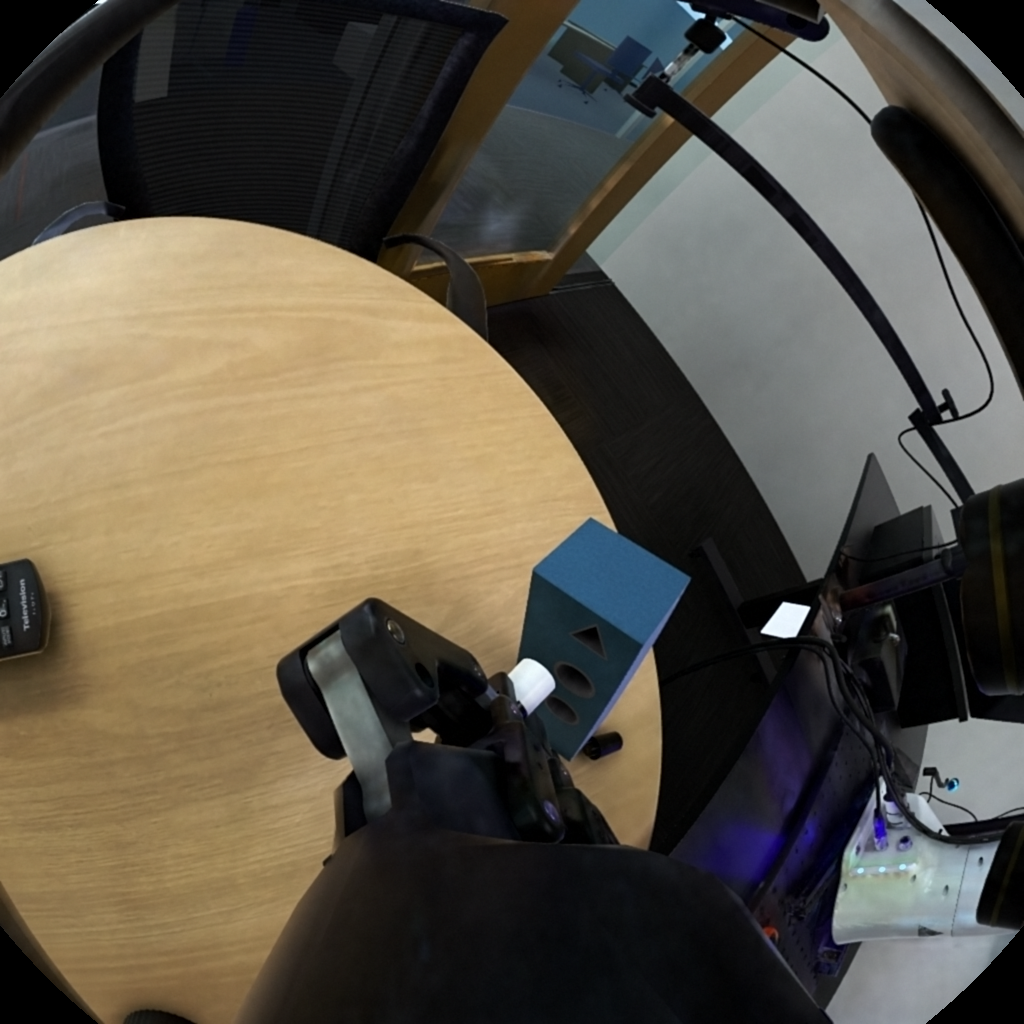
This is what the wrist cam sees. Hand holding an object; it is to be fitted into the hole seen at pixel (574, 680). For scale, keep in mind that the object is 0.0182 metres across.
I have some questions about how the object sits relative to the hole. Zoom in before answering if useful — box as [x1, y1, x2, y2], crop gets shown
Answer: [490, 550, 640, 700]
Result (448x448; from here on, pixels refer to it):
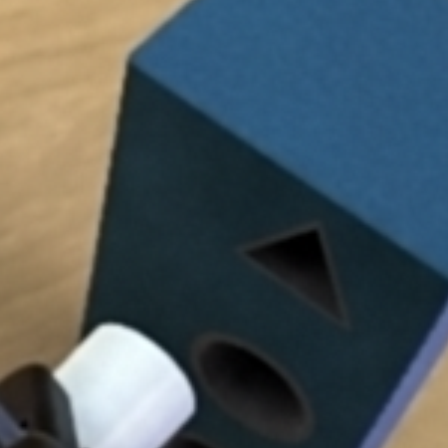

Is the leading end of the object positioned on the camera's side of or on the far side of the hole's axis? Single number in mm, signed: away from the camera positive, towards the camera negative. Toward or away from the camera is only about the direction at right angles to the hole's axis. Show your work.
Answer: Leading end at (145, 370), hole at (250, 388)
Gap along the axis ≈ 12.6 mm
Pushed straight in, it lands at (199, 313)
Its miss has a component of 22.7 px towards the camera
Scale that way ≈ 3.11 px/mm
Offset = 22.7 / 3.11 = 7.3 mm
Final answer: -7.3

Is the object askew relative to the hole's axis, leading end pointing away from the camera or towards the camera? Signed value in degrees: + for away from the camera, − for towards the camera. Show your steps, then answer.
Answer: If it were straight, the object would be seen about 65° from end-on
It's seen about 66° from end-on
Its back end leans 66 - 65 = 1° away from the camera, so its leading end points towards the camera
Final answer: -1

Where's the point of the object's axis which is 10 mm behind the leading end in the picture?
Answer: (100, 416)

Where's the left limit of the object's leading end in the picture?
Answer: (99, 328)

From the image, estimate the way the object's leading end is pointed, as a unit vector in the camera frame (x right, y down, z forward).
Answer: [0.66, -0.49, 0.58]

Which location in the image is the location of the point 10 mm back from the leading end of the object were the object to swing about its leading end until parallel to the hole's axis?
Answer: (100, 416)
